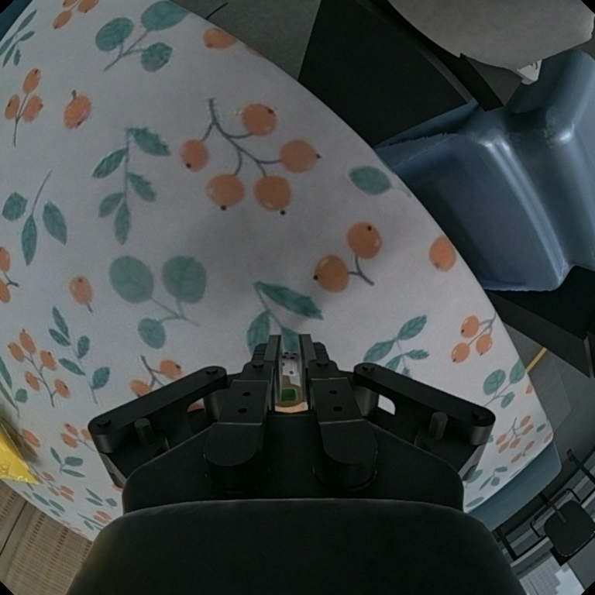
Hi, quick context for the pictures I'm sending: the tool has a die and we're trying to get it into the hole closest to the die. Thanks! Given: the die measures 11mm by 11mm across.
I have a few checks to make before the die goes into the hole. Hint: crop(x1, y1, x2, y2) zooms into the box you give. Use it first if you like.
crop(240, 330, 340, 430)
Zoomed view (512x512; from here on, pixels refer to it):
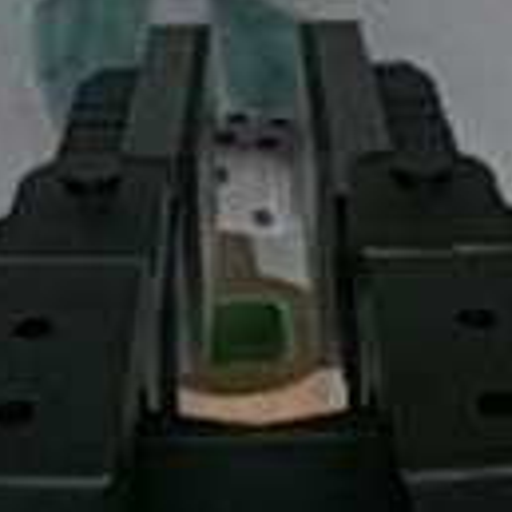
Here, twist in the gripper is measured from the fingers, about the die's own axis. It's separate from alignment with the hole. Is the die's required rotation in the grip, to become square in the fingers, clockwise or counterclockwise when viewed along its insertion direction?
Counterclockwise
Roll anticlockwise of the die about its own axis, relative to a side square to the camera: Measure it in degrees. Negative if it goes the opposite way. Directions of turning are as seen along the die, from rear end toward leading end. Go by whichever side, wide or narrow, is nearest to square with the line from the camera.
-17
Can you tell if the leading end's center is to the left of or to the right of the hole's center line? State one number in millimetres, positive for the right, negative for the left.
2.7
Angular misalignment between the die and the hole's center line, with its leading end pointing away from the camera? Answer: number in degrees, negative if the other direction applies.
-2
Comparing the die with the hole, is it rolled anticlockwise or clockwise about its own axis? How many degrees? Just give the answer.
Clockwise, 20°
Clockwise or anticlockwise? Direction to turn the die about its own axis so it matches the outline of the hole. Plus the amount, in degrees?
Anticlockwise, 20°
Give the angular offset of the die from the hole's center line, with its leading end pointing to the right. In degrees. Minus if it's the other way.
0
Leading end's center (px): x=255, y=214
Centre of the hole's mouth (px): x=235, y=331
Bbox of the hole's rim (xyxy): [184, 299, 289, 365]
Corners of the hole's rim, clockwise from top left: x=184, y=305, x=280, y=299, x=289, y=359, x=187, y=365
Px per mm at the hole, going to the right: 8.5
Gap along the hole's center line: 15.3 mm
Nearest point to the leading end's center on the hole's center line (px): x=231, y=225
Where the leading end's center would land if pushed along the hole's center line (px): x=258, y=320
